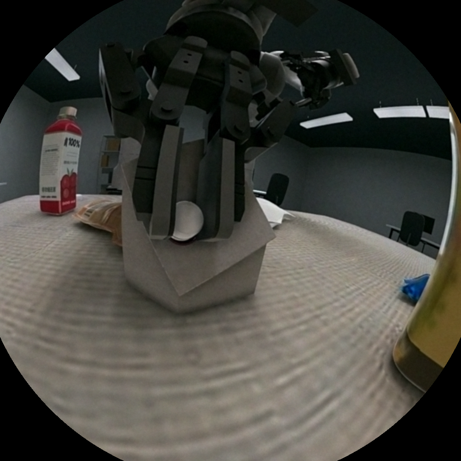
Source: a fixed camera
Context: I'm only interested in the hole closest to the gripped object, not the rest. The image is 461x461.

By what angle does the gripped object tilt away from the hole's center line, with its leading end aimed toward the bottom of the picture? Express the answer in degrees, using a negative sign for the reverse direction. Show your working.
Leading end at (181, 223)
10 mm back along its center line: (187, 217)
If it were straight, that would be at (183, 216)
The difference has a component of 0.5 px toward the bottom of the picture
At about 2.73 px/mm, that's 0.5 / 2.73 = 0.2 mm
Its back end leans asin(0.2 / 10) = 1° that way, so its leading end points toward the top of the picture
Final answer: -1
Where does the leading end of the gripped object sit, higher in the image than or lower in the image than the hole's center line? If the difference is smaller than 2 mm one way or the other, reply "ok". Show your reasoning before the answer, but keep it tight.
Leading end at (181, 223), hole at (182, 227)
Gap along the axis ≈ 9.7 mm
Pushed straight in, it lands at (179, 228)
Its miss has a component of 1.3 px toward the bottom of the picture
Scale that way ≈ 2.13 px/mm
Offset = 1.3 / 2.13 = 0.6 mm
Final answer: ok
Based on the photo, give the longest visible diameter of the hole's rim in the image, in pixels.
33 px
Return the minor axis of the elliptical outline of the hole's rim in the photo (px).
31 px
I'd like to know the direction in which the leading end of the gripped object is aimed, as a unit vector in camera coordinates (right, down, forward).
[-0.48, 0.17, 0.86]
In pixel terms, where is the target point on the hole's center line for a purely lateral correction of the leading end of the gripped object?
(185, 222)
